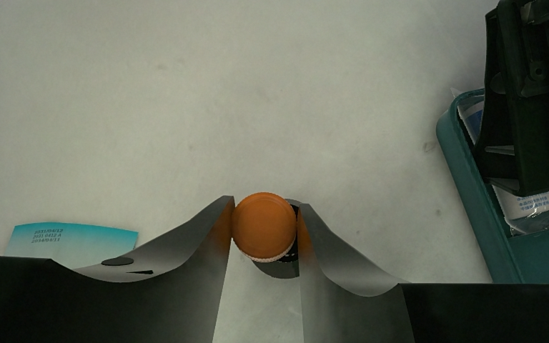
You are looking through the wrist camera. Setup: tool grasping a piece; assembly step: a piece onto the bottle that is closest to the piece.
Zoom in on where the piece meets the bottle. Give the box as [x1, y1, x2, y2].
[150, 160, 330, 340]
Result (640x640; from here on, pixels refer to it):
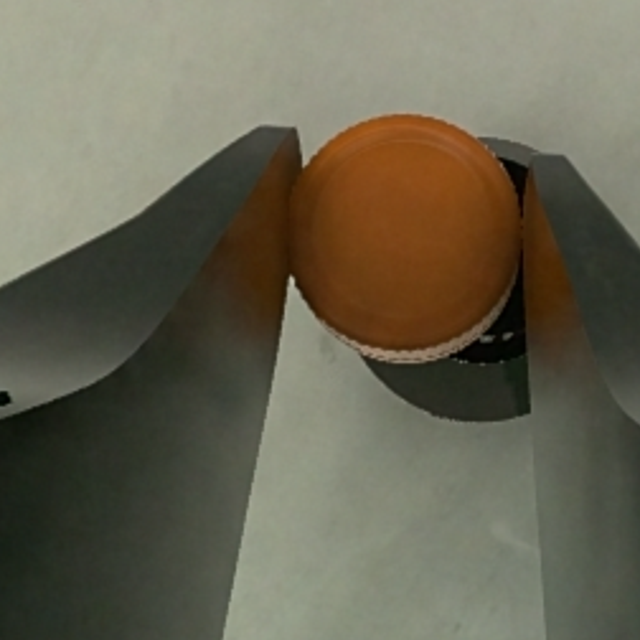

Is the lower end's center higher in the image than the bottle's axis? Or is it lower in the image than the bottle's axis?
Lower

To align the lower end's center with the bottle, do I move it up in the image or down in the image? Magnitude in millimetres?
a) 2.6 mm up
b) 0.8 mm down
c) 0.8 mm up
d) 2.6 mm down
c

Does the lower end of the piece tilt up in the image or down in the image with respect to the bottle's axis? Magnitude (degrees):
0°

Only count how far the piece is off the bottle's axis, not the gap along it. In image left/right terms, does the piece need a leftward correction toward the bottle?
No

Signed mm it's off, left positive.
10.3 mm
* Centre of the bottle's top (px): (486, 244)
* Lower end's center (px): (407, 247)
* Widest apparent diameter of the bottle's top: 183 px
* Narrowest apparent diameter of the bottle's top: 179 px
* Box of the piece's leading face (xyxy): [295, 138, 519, 362]
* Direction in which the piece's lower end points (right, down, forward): [0.01, 0.30, 0.95]
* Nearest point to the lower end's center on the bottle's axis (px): (486, 241)
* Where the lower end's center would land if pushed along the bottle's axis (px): (407, 250)
